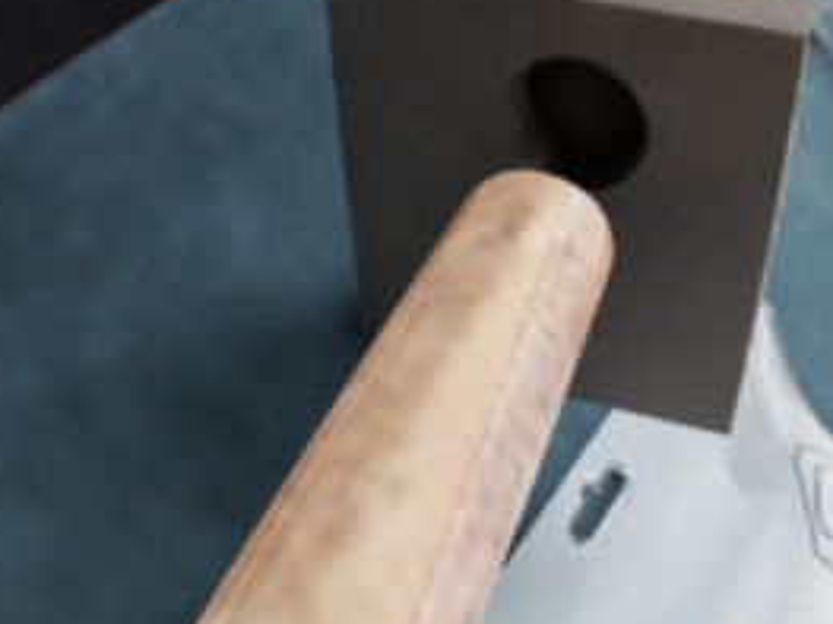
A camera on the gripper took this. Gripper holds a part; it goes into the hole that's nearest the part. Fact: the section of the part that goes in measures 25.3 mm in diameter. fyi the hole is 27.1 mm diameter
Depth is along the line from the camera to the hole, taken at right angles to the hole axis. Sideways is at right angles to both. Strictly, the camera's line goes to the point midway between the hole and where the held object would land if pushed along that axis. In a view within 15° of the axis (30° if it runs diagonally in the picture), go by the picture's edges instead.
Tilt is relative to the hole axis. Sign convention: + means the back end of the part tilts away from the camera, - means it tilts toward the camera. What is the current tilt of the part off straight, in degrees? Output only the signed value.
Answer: -5
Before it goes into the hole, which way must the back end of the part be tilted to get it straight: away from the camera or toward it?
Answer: The back end must be tilted 5° away from the camera.
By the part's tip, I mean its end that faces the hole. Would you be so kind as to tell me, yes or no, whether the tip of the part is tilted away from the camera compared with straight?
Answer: Yes
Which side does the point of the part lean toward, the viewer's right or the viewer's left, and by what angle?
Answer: The viewer's left, 2°
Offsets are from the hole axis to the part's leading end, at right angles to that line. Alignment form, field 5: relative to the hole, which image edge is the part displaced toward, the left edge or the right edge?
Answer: Right edge
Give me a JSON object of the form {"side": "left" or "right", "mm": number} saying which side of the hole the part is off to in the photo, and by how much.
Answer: {"side": "right", "mm": 5}
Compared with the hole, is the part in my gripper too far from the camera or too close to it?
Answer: It's too far from the camera.
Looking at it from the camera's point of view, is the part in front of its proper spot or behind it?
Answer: behind
